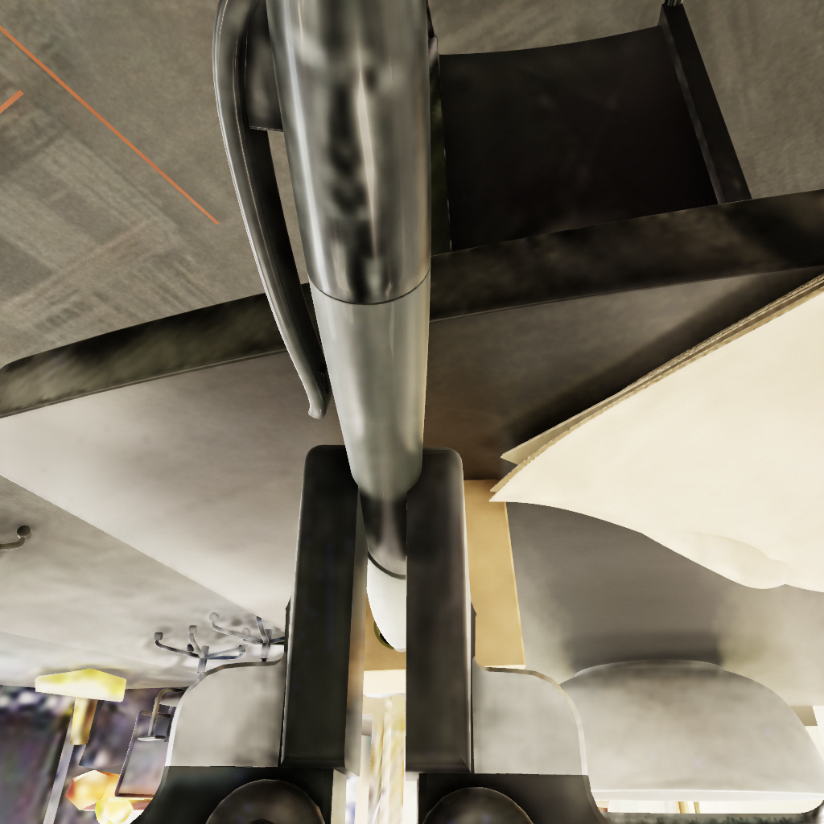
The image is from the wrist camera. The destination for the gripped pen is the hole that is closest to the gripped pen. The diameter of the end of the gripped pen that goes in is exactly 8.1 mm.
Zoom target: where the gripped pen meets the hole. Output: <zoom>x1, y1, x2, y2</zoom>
<zoom>290, 600, 470, 780</zoom>
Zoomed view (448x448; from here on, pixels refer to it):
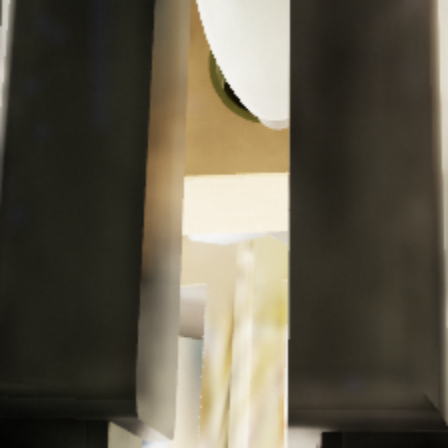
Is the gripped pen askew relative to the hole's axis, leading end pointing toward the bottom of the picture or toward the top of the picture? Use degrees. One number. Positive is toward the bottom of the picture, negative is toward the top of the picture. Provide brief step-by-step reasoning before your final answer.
Leading end at x=278, y=107
20 mm back along its center line: x=272, y=37
If it were straight, that would be at x=272, y=50
The difference has a component of 13.0 px toward the top of the picture
At about 12.6 px/mm, that's 13.0 / 12.6 = 1.0 mm
Its rear end leans asin(1.0 / 20) = 3° that way, so its leading end points toward the bottom of the picture
Answer: 3
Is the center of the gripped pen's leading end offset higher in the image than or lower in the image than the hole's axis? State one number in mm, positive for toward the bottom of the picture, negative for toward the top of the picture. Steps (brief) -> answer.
Leading end at x=278, y=107, hole at x=268, y=61
Gap along the axis ≈ 5.9 mm
Pushed straight in, it lands at x=279, y=122
Its miss has a component of 61.2 px toward the bottom of the picture
Scale that way ≈ 10.86 px/mm
Offset = 61.2 / 10.86 = 5.6 mm
Answer: 5.6
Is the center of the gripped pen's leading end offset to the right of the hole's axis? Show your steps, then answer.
Leading end at x=278, y=107, hole at x=268, y=61
Gap along the axis ≈ 5.9 mm
Pushed straight in, it lands at x=279, y=122
Its miss has a component of 11.6 px right
Scale that way ≈ 10.47 px/mm
Offset = 11.6 / 10.47 = 1.1 mm
Answer: yes
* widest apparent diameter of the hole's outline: 107 px
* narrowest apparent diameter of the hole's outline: 103 px
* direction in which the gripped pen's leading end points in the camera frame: [0.01, 0.58, 0.82]
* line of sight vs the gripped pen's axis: 16°
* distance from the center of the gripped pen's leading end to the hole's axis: 5.7 mm
